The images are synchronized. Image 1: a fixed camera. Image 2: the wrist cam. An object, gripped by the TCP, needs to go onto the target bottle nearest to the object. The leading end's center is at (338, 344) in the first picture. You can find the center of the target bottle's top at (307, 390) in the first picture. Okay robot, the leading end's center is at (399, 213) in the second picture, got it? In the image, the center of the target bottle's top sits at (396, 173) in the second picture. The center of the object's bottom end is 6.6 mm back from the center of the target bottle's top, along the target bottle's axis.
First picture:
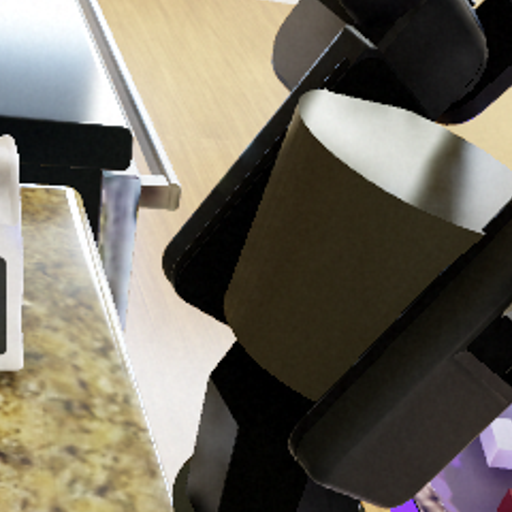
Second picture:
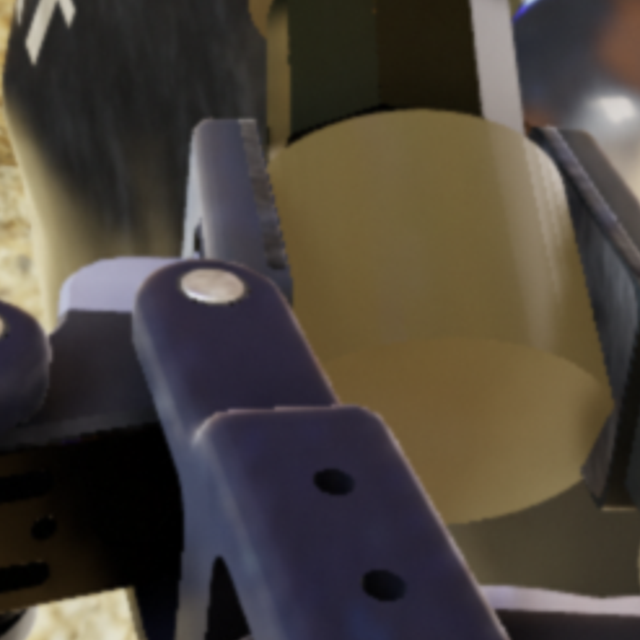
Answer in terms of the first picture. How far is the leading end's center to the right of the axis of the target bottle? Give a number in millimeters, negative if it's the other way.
2

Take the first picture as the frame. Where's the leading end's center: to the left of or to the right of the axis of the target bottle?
Right
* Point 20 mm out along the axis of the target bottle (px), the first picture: (348, 259)
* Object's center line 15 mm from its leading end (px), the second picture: (417, 339)

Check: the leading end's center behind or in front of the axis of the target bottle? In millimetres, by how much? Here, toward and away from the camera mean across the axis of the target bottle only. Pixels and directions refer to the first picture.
3 mm behind

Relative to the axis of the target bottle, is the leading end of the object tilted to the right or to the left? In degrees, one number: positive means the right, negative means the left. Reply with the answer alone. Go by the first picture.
-7.5
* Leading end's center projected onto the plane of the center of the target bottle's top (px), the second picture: (396, 156)
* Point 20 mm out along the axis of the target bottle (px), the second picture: (408, 351)
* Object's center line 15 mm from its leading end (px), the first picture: (389, 243)

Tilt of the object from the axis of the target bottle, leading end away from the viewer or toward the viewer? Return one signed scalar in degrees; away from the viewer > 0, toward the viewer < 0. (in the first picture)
-5.3

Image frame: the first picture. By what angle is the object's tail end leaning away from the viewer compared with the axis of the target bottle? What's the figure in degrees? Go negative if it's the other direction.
5.3
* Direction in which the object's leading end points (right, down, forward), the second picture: [0.03, -0.72, 0.70]
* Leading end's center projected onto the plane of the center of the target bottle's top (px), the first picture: (325, 383)

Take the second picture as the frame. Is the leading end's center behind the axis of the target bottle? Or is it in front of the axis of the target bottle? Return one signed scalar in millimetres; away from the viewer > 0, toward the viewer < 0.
-3

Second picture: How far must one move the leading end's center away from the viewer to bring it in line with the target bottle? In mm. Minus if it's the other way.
3
